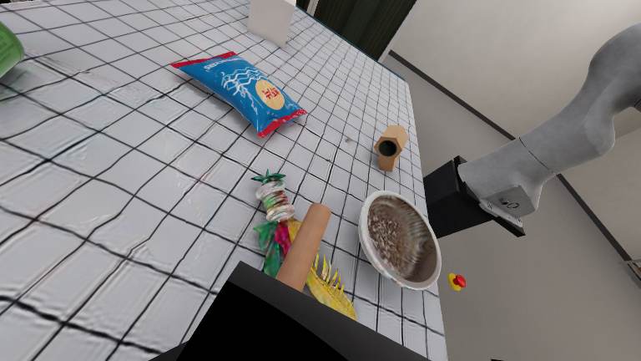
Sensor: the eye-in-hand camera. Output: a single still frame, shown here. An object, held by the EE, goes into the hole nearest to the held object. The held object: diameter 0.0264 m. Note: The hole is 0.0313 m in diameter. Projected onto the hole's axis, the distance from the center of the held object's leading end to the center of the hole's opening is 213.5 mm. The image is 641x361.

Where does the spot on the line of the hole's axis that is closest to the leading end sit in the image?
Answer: (340, 228)
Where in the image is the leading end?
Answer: (320, 209)
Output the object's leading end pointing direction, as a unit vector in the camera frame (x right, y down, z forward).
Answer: [0.34, -0.69, 0.63]
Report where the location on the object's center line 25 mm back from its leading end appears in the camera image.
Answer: (312, 228)
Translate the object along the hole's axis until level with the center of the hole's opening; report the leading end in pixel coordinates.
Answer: (375, 136)
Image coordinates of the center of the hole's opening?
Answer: (387, 148)
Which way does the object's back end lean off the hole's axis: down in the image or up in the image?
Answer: Down
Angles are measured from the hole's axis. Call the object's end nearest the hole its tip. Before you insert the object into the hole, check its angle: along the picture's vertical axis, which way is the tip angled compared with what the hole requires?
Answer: Up
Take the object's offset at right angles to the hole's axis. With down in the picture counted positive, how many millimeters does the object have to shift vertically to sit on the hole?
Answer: 18 mm
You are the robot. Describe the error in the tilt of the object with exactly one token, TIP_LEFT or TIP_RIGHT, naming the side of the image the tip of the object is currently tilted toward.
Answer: TIP_LEFT
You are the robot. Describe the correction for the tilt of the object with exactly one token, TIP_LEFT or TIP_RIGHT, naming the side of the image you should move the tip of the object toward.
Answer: TIP_RIGHT
